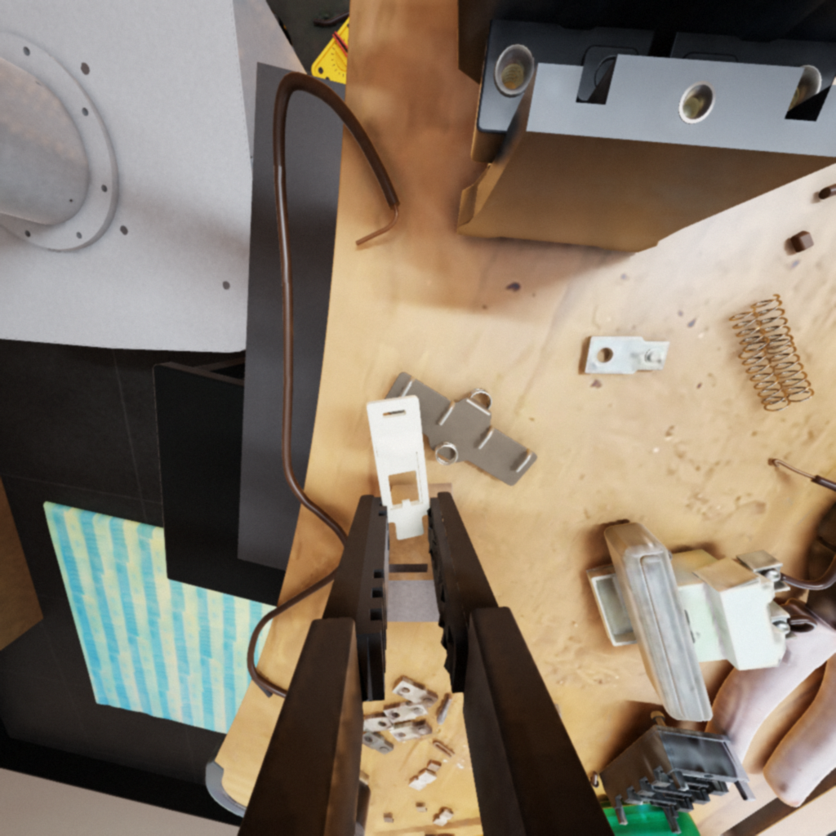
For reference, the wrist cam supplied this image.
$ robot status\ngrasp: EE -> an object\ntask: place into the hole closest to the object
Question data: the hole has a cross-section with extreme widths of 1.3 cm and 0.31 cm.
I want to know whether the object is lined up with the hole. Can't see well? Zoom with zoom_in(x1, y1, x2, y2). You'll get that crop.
zoom_in(300, 310, 580, 590)
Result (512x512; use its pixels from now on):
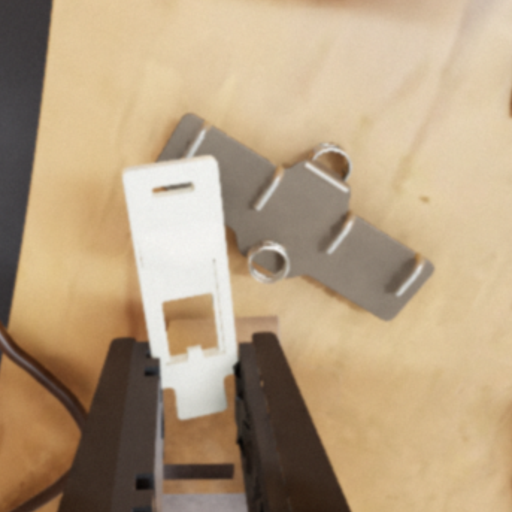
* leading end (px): (202,410)
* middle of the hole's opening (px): (193,471)
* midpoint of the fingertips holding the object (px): (195,382)
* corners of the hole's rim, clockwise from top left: (154,464), (234,463), (233,479), (151,480)
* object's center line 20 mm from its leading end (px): (186,294)
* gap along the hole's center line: 11.3 mm
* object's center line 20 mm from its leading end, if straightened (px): (186,293)
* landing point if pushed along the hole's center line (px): (210,469)
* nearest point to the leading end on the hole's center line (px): (184,413)
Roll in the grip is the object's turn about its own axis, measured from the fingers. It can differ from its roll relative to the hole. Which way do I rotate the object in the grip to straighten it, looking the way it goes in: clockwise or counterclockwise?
clockwise
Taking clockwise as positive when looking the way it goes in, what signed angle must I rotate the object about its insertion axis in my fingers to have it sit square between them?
7°
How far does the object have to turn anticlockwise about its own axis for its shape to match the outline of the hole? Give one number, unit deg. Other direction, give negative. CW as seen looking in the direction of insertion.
-16
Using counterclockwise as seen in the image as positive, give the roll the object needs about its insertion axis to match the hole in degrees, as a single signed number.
-16
